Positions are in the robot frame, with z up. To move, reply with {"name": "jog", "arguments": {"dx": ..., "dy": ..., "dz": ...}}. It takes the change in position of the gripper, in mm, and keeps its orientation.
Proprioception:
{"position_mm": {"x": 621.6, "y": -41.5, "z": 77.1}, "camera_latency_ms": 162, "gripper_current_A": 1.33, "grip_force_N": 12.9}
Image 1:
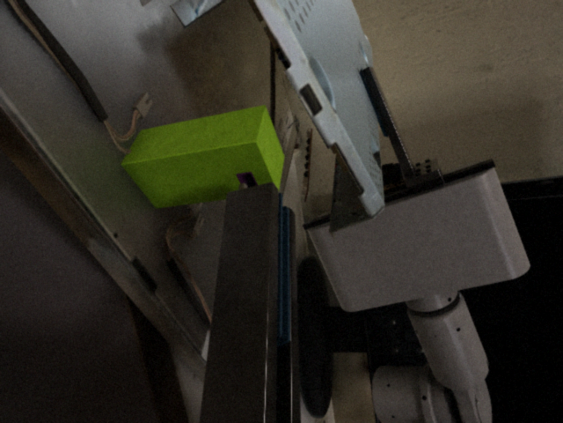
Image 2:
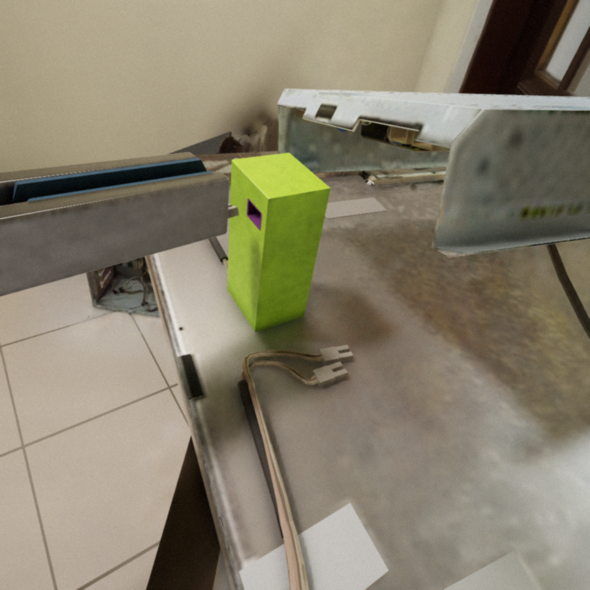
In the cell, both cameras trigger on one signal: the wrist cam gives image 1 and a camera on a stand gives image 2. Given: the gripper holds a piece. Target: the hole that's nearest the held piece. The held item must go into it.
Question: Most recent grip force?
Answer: 12.9 N
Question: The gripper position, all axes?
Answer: {"x": 621.6, "y": -41.5, "z": 77.1}
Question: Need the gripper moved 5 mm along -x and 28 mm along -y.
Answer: {"name": "jog", "arguments": {"dx": -5.0, "dy": -28.0, "dz": 0.0}}
